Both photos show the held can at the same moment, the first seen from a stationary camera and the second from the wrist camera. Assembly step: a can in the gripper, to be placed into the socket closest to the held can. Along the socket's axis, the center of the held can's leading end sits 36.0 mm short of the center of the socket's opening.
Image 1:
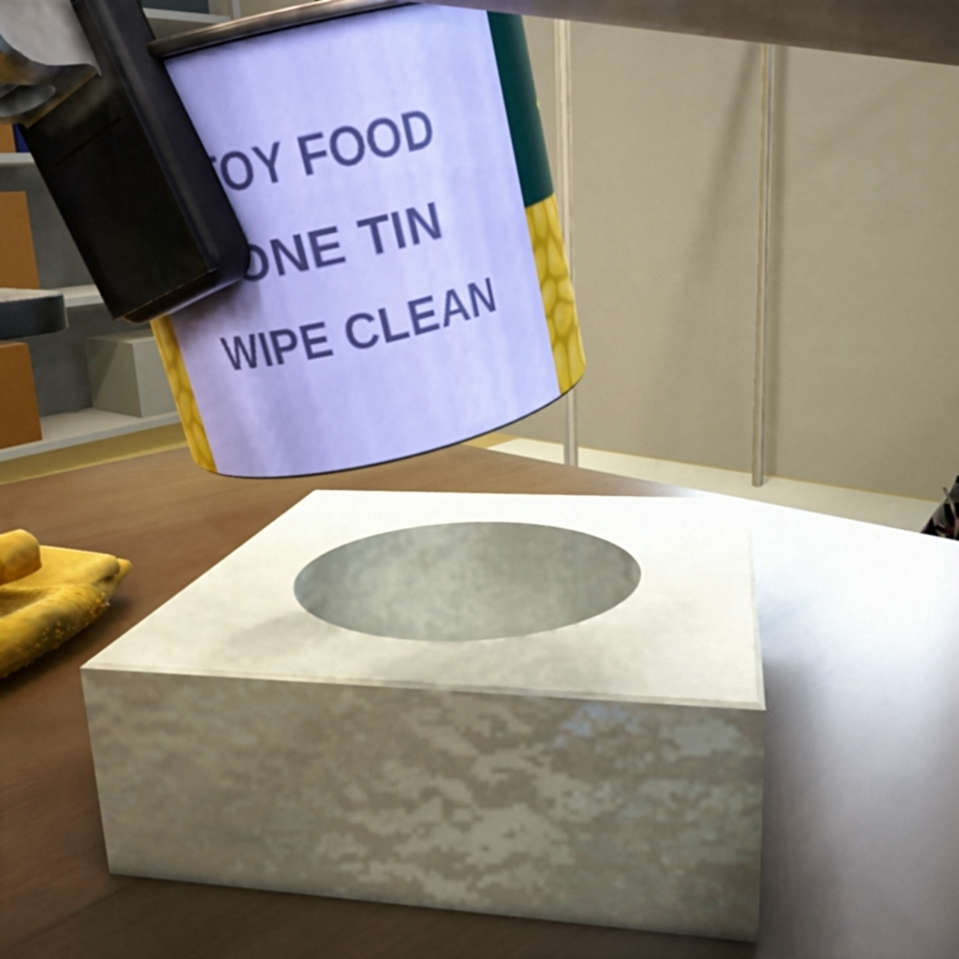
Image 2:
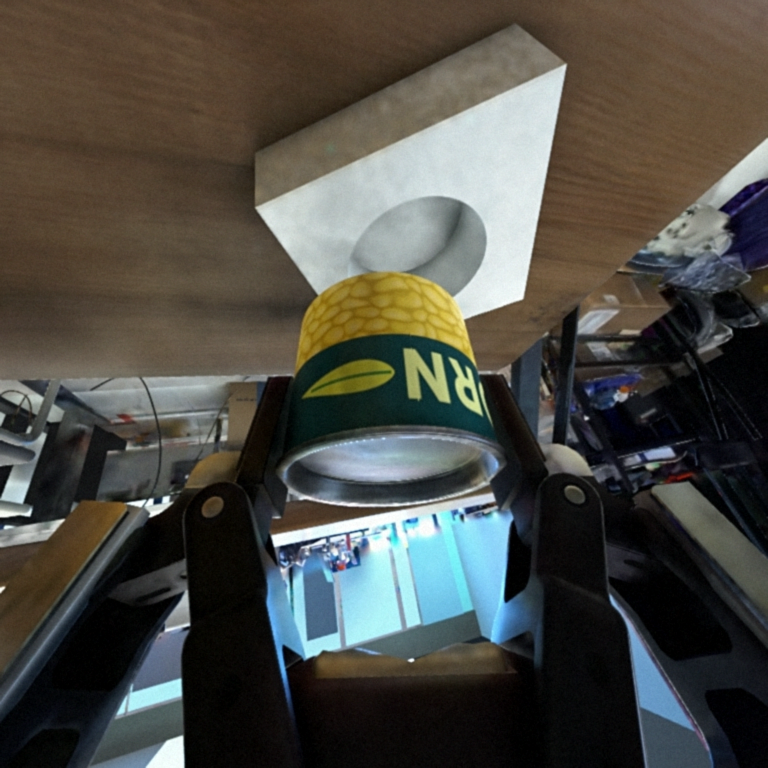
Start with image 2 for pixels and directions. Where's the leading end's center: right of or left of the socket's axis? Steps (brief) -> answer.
Leading end at x=383, y=339, socket at x=417, y=267
Gap along the axis ≈ 36.0 mm
Pushed straight in, it lands at x=367, y=276
Its miss has a component of 50.1 px left
Scale that way ≈ 2.21 px/mm
Offset = 50.1 / 2.21 = 22.7 mm
Final answer: Left
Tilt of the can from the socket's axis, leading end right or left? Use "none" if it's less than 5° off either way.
Right
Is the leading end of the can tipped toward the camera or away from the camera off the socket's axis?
Away
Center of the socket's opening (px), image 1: x=467, y=572
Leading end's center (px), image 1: x=390, y=404
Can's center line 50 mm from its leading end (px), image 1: x=309, y=76
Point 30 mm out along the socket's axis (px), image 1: x=460, y=413
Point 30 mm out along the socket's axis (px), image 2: x=435, y=317
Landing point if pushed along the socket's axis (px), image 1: x=403, y=616
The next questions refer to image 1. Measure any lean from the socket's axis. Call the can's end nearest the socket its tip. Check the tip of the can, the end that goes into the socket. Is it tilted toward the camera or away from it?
Away from it
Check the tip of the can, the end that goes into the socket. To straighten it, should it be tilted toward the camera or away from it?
Toward the camera
